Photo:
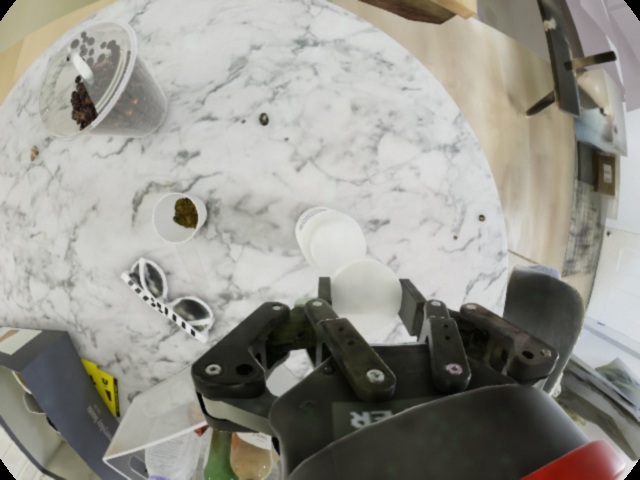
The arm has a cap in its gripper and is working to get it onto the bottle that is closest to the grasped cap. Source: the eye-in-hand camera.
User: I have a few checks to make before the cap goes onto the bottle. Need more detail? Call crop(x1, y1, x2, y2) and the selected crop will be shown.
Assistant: crop(270, 200, 440, 370)
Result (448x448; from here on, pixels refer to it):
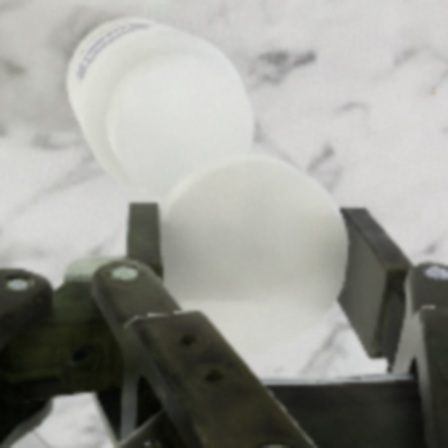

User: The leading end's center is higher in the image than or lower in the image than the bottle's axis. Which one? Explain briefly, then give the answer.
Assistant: Leading end at (243, 248), bottle at (186, 132)
Gap along the axis ≈ 34.1 mm
Pushed straight on, it lands at (206, 204)
Its miss has a component of 72.7 px toward the bottom of the picture
Scale that way ≈ 3.36 px/mm
Offset = 72.7 / 3.36 = 21.6 mm
Final answer: Lower

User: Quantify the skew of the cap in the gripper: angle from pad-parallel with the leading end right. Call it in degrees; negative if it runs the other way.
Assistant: 0
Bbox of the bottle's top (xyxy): [115, 61, 254, 200]
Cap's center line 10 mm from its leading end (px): (250, 258)
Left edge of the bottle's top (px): (114, 135)
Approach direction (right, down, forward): [-0.17, -0.19, 0.97]
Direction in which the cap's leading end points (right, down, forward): [-0.01, -0.04, 1.00]
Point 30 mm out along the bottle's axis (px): (217, 161)
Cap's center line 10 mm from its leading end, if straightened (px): (257, 264)
